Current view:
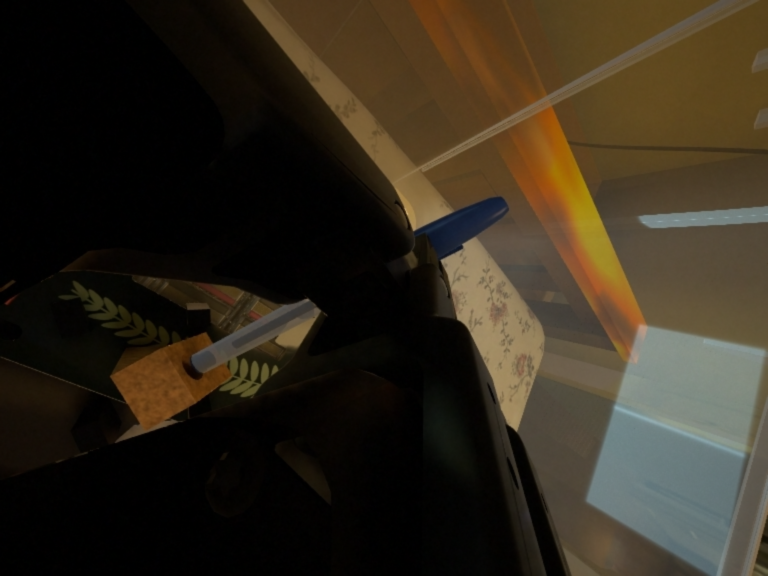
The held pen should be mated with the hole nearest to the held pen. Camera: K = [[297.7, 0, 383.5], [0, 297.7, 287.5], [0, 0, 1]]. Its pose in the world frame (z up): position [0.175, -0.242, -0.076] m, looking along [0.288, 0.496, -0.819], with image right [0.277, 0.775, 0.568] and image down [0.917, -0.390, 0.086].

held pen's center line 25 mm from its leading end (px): (237, 343)
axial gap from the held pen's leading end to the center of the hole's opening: 3.1 mm
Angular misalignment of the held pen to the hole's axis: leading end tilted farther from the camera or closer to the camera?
farther
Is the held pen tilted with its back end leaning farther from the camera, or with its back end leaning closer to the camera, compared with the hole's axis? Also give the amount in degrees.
16° closer
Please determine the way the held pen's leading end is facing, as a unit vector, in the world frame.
[0.23, -0.70, -0.67]
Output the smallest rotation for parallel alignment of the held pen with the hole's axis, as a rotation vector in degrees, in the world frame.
[-16, -2, -4]
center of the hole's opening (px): (192, 366)
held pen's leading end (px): (196, 364)
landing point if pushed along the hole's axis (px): (189, 368)
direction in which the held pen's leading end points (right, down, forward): [-0.86, 0.43, 0.27]
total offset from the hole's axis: 2.2 mm
